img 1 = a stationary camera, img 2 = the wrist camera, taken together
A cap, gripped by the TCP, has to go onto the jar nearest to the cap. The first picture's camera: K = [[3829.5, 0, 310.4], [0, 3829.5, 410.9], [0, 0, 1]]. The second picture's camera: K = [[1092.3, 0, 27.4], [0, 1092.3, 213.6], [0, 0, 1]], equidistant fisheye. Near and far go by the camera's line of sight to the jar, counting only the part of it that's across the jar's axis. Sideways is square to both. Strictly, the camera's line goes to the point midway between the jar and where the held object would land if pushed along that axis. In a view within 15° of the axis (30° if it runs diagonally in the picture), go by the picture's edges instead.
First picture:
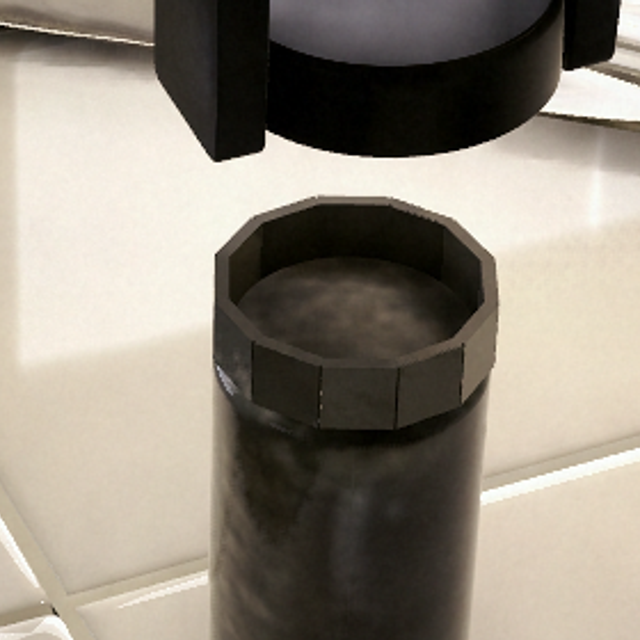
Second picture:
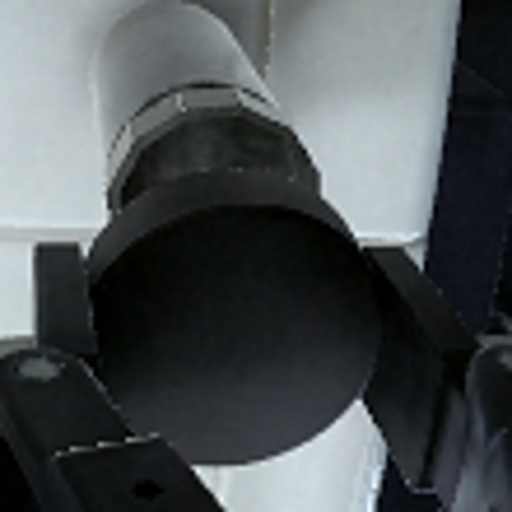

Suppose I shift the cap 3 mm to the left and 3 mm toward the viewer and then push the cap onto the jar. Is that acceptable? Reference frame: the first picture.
No. Tilt the cap's tail end 2.7° to the right and 3.0° toward the viewer, pivoting on its leading end. Then make that move, and slide it straight on.
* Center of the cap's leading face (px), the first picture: [388, 65]
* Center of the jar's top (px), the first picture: [355, 277]
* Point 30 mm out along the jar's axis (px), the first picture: [365, 97]
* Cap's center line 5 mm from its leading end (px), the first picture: [388, 32]
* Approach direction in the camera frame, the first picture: [-0.04, 0.77, 0.64]
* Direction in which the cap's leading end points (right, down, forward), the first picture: [0.01, 0.80, 0.60]
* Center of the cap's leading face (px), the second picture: [221, 302]
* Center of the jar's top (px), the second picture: [216, 209]
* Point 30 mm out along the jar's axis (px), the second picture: [243, 284]
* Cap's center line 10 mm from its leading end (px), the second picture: [231, 338]
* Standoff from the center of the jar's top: 33 mm
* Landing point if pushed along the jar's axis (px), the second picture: [194, 216]
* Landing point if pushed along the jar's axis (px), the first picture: [376, 265]
